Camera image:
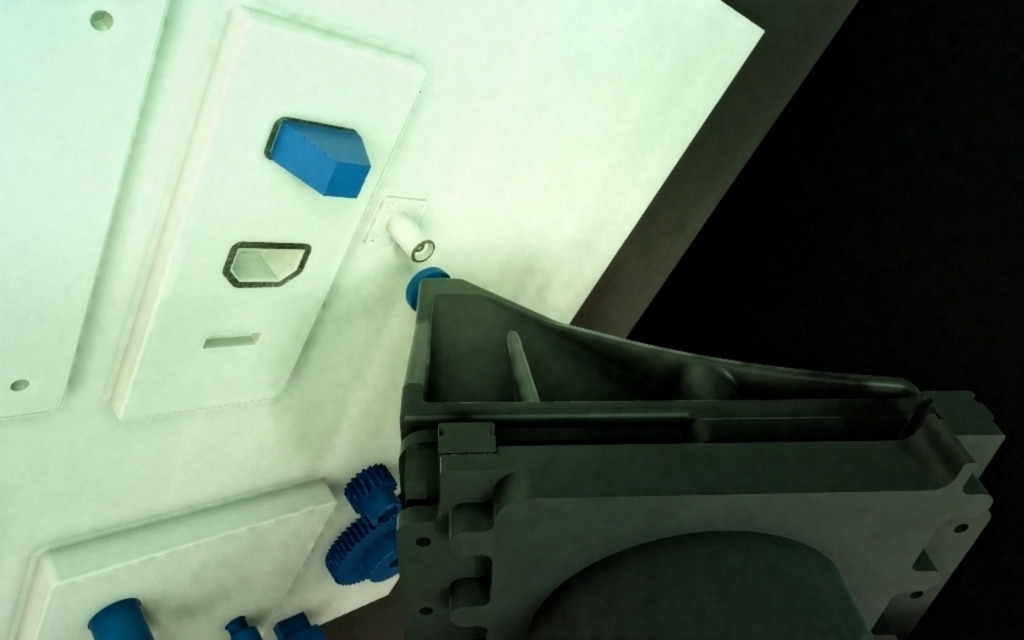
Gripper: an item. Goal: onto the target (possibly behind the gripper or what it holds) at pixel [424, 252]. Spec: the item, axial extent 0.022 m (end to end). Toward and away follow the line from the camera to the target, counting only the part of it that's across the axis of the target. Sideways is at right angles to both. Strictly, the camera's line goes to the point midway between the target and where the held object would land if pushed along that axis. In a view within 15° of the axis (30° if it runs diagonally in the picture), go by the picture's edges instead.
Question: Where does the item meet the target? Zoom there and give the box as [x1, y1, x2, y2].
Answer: [370, 200, 490, 320]
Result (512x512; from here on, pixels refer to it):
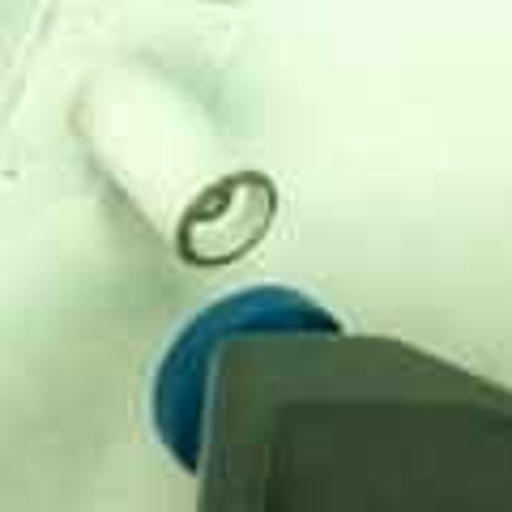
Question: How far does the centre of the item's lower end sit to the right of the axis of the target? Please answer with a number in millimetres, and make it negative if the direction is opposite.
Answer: -6.5
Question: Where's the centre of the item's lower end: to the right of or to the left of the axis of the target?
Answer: Left
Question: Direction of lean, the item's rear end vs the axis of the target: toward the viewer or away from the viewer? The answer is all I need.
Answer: Toward
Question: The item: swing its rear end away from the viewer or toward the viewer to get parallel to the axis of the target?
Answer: Away
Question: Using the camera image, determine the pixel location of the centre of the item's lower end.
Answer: (241, 375)
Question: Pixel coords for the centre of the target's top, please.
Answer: (230, 223)
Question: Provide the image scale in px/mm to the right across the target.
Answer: 14.1
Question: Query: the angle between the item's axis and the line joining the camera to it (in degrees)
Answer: 42 degrees
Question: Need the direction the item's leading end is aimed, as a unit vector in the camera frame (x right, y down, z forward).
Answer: [-0.56, -0.51, 0.65]
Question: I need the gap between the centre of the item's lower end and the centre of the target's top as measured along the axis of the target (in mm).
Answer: 10.2 mm
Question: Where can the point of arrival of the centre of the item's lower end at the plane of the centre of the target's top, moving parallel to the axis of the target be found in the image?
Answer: (161, 284)
